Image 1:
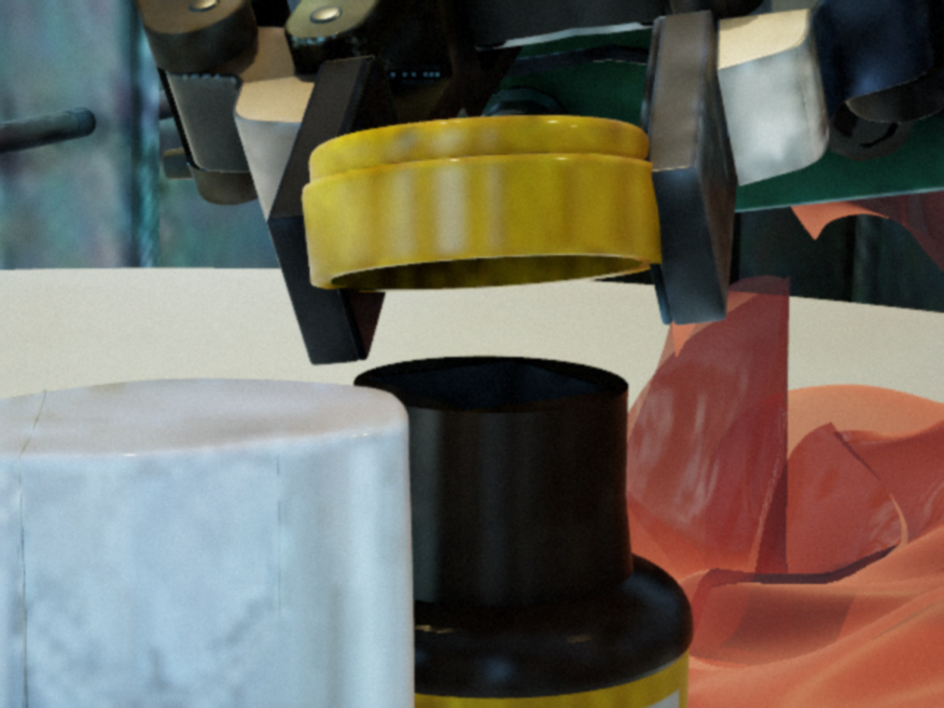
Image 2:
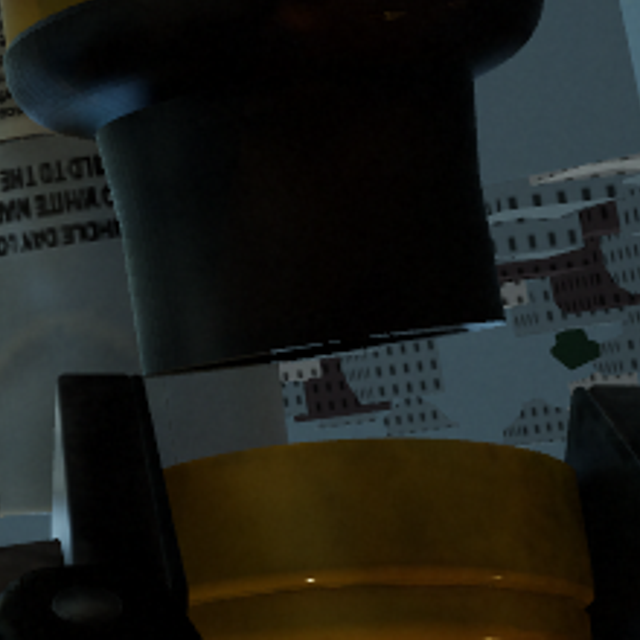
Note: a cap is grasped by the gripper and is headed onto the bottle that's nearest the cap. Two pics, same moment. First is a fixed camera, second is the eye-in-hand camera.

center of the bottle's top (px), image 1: (490, 382)
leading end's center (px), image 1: (486, 273)
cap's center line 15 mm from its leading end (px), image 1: (478, 142)
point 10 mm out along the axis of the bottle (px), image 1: (491, 296)
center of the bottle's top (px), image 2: (322, 351)
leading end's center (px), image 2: (339, 498)
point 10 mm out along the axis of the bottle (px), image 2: (341, 467)
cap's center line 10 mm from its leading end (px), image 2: (350, 617)
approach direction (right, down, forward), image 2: [-0.14, -0.98, 0.16]
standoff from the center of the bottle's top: 12.6 mm
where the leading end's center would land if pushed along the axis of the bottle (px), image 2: (316, 352)
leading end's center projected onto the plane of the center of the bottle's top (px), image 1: (485, 381)
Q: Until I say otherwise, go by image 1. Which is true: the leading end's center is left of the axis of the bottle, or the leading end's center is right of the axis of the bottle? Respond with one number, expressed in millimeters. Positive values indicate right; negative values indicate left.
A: -0.6
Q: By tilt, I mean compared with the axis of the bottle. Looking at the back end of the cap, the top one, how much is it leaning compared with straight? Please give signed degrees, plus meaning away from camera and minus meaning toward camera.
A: +15°
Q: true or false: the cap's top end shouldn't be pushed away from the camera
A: true
